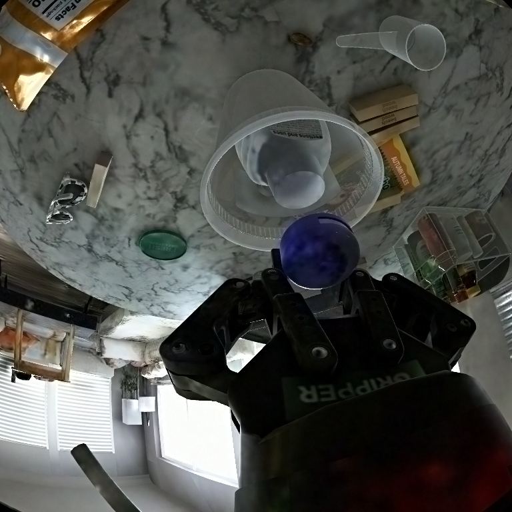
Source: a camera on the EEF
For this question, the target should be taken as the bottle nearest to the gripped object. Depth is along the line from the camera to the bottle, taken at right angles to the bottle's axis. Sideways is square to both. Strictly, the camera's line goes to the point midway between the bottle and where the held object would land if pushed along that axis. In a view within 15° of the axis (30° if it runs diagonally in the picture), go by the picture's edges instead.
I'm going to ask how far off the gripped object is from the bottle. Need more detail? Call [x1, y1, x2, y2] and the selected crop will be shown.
[220, 150, 390, 320]
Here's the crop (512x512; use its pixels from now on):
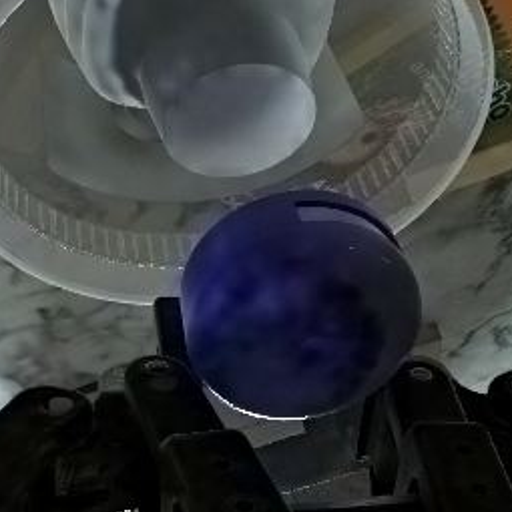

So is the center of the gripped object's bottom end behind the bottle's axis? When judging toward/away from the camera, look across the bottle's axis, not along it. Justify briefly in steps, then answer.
Leading end at [292, 287], bottle at [240, 124]
Gap along the axis ≈ 32.4 mm
Pushed straight on, it lands at [252, 153]
Its miss has a component of 30.9 px away from the viewer
Scale that way ≈ 3.45 px/mm
Offset = 30.9 / 3.45 = 9.0 mm
So: yes

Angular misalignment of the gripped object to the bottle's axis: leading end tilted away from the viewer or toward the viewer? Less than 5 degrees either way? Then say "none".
away
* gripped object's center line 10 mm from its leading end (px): [305, 324]
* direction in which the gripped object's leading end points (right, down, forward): [-0.01, -0.65, 0.76]
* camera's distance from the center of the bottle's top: 14.3 cm
